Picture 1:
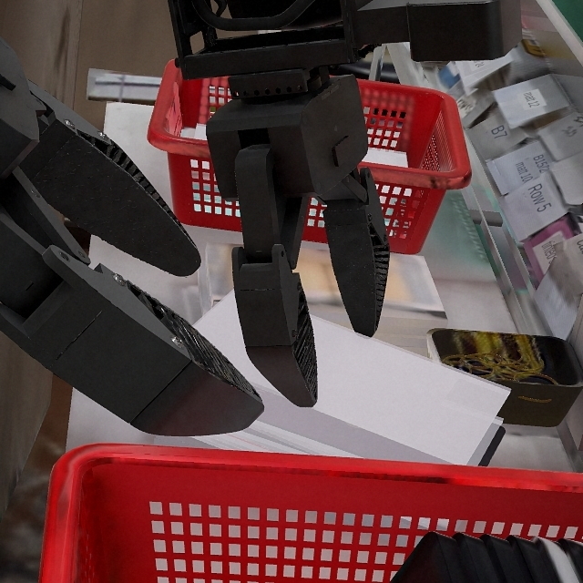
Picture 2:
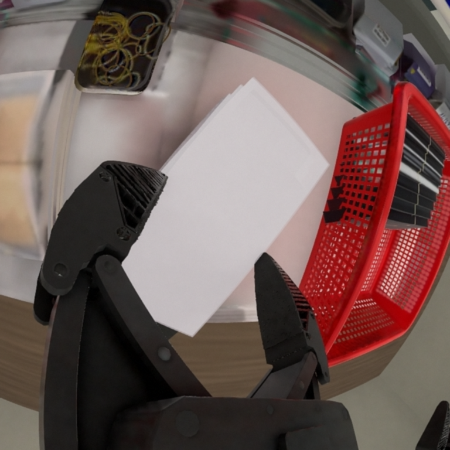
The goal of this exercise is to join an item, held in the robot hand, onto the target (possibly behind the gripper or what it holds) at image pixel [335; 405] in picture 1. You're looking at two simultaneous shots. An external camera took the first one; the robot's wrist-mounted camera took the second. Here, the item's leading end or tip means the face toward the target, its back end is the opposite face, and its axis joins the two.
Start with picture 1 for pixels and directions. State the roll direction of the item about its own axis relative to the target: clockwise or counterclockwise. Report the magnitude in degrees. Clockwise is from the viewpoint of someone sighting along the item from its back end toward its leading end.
Clockwise, 1°
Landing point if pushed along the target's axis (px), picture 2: (210, 211)
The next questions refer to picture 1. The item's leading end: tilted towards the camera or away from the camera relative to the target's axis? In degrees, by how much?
Away, 1°
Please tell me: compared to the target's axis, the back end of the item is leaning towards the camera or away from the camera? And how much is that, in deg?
Towards, 1°
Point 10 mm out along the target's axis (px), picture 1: (338, 390)
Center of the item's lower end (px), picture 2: (218, 220)
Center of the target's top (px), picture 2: (212, 211)
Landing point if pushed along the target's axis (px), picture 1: (335, 404)
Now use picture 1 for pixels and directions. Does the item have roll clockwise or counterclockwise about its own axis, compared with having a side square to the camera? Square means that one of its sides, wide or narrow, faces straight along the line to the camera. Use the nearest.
Clockwise
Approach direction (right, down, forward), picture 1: [-0.14, 0.87, 0.47]
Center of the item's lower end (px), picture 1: (341, 372)
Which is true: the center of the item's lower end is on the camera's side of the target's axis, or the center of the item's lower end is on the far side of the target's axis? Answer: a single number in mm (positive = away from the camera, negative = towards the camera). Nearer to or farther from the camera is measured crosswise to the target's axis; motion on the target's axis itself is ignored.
0.9
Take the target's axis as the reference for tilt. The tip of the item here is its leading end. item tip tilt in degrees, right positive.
-2
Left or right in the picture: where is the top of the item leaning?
Right
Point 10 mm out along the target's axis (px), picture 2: (215, 215)
